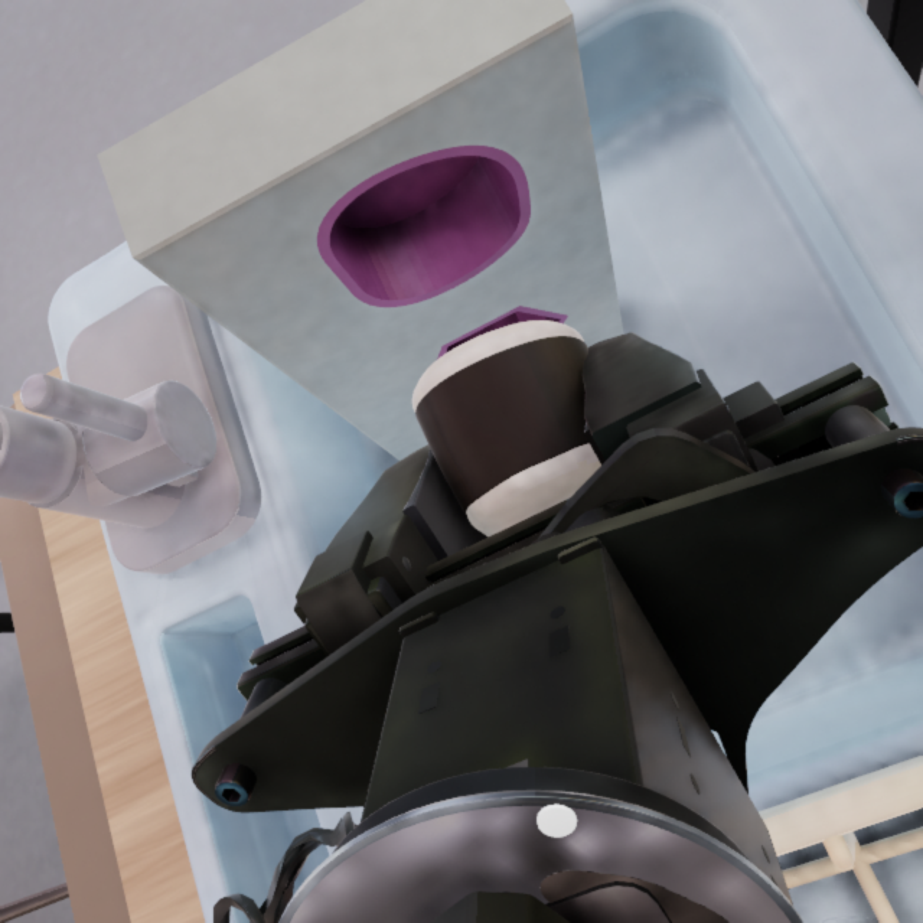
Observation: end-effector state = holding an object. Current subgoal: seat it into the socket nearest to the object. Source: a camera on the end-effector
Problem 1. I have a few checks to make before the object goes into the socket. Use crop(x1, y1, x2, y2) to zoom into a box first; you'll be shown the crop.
crop(300, 130, 830, 660)
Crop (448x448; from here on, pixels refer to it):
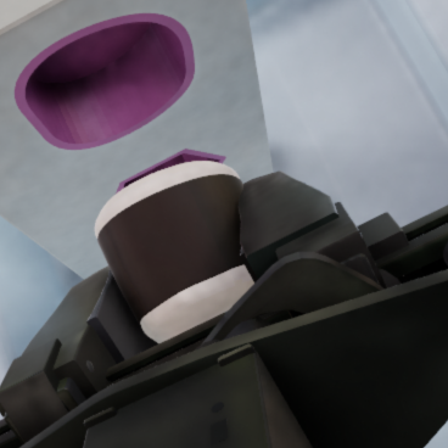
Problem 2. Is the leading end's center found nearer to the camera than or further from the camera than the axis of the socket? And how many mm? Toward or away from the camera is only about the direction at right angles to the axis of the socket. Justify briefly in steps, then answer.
Leading end at (159, 196), socket at (108, 87)
Gap along the axis ≈ 30.3 mm
Pushed straight in, it lands at (109, 91)
Its miss has a component of 4.5 px further from the camera
Scale that way ≈ 2.3 px/mm
Offset = 4.5 / 2.3 = 2.0 mm
=> 2.0 mm further
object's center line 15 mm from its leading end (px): (186, 252)
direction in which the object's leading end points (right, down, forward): [-0.39, -0.87, 0.29]
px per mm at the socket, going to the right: 4.2
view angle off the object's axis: 68°
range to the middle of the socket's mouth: 17.9 cm
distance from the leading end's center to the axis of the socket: 1.9 mm
